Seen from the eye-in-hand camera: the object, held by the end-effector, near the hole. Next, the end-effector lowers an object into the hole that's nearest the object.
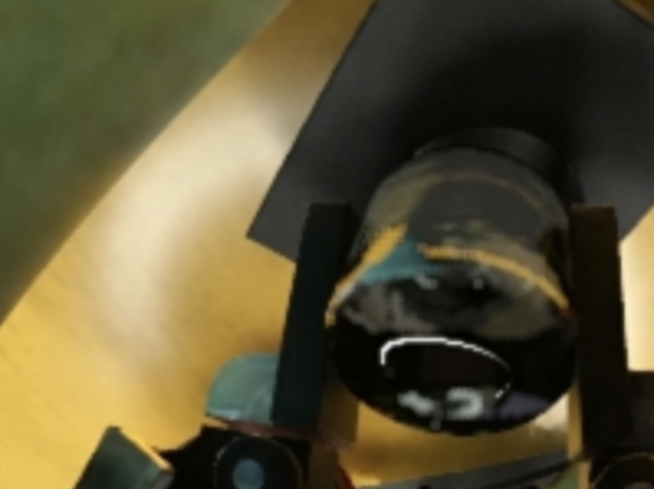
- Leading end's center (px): [467, 231]
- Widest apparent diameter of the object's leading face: 194 px
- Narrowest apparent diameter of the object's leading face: 159 px

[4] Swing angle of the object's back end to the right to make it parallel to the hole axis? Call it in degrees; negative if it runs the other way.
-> 4

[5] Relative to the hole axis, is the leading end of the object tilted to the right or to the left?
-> Right
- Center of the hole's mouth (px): [487, 217]
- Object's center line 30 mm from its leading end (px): [454, 348]
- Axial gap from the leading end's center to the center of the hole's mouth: 5 mm
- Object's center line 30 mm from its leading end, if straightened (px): [469, 349]
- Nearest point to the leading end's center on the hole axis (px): [488, 231]
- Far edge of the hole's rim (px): [489, 292]
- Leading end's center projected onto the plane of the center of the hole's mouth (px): [467, 217]
